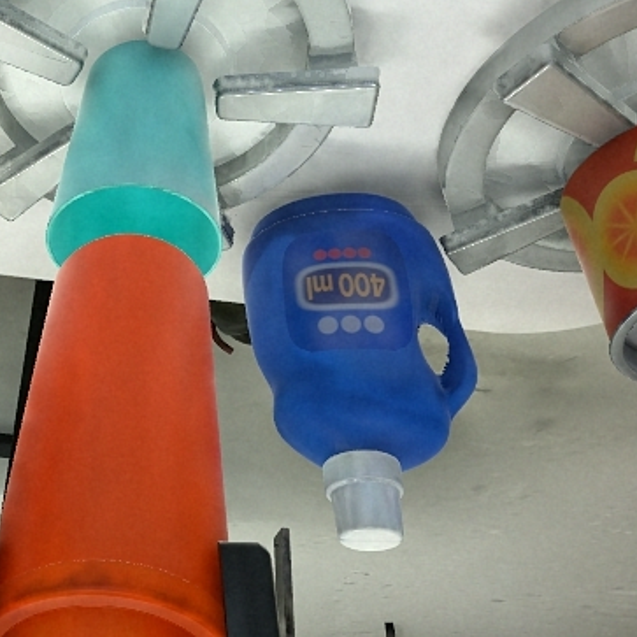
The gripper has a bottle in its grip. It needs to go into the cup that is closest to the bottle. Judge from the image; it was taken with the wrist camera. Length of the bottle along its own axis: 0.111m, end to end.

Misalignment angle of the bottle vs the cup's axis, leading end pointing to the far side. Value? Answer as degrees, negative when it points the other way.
+19
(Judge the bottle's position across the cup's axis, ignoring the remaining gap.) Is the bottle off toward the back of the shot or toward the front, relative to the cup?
Toward the front
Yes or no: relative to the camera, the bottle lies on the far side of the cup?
No
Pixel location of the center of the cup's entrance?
(133, 246)
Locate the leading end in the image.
(130, 299)
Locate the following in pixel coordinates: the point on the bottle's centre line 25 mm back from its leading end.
(124, 372)
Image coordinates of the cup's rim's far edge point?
(130, 297)
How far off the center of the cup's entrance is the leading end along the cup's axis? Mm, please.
33.3 mm
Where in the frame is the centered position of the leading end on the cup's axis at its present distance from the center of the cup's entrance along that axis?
(126, 350)
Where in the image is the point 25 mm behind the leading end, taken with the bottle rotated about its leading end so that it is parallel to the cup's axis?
(123, 398)
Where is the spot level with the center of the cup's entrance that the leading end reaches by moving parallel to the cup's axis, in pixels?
(137, 192)
